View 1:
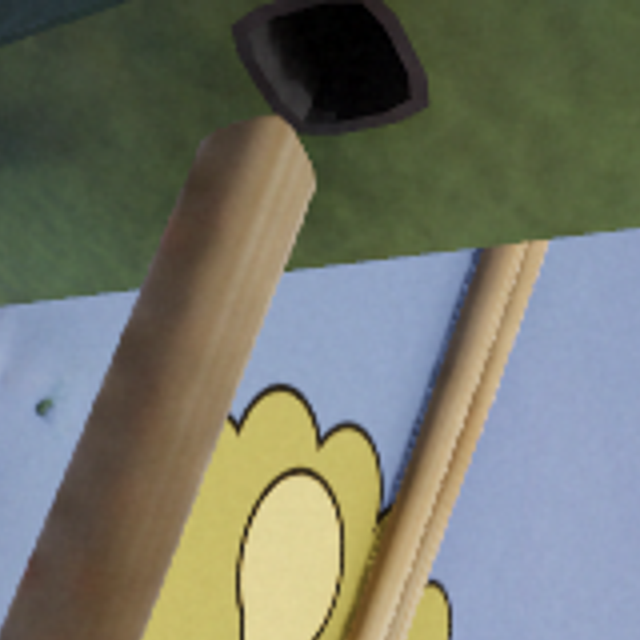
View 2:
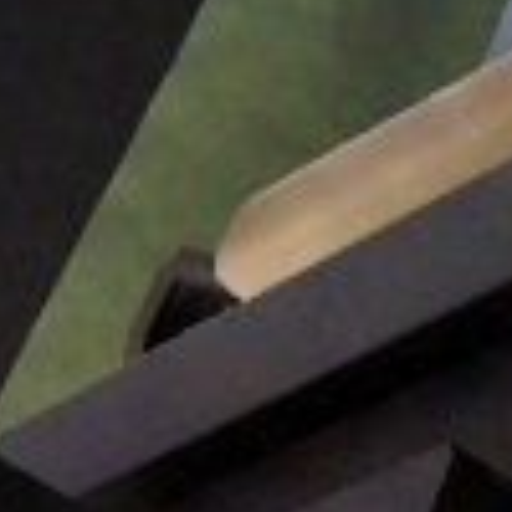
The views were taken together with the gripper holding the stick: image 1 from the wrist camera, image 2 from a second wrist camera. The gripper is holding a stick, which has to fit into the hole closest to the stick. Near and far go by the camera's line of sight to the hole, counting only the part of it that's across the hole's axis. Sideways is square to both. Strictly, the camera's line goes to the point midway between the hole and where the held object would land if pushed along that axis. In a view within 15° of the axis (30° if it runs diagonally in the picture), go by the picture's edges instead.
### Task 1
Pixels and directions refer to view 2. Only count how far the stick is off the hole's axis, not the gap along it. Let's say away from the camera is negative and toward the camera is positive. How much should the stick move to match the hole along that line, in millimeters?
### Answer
+2.8 mm

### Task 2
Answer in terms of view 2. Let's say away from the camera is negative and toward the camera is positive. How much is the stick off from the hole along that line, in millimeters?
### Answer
-2.8 mm

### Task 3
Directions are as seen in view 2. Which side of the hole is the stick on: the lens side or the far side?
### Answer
the far side

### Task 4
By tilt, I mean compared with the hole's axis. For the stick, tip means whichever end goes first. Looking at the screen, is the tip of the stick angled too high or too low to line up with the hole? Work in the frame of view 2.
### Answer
Too high

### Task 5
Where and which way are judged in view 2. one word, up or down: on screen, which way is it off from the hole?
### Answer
up
